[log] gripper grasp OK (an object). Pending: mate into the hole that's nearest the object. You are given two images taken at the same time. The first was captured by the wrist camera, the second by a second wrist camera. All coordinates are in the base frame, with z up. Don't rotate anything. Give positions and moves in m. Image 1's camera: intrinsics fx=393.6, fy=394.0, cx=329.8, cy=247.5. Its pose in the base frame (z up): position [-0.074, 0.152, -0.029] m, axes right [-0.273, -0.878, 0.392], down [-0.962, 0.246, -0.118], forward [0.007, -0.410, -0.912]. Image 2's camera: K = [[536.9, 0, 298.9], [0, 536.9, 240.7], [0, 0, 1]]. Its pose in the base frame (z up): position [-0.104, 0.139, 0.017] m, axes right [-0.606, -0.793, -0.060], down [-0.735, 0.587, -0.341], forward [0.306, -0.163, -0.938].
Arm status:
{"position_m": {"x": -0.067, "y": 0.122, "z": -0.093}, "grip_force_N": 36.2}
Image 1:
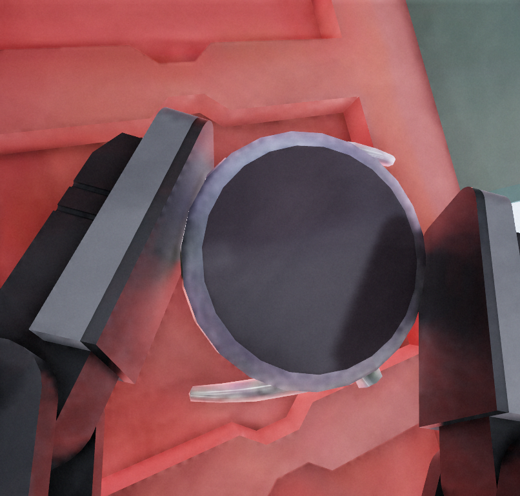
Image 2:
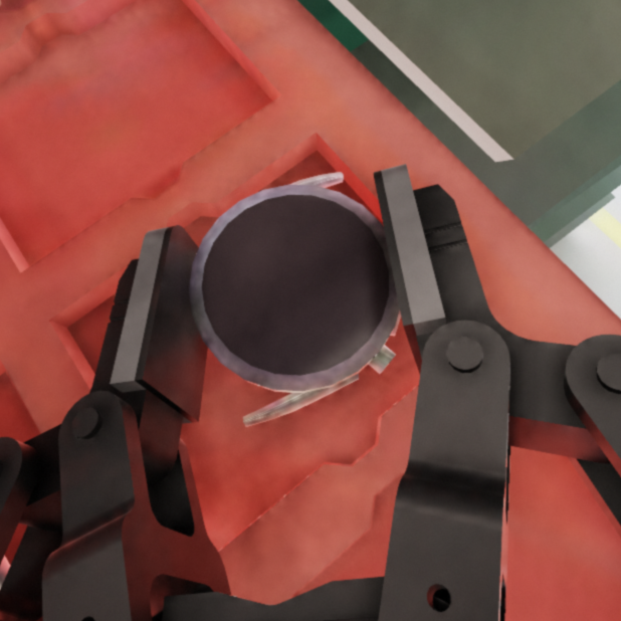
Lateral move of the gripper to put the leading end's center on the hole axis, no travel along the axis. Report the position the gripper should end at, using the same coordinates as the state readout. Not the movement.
{"x": -0.064, "y": 0.132, "z": -0.093}
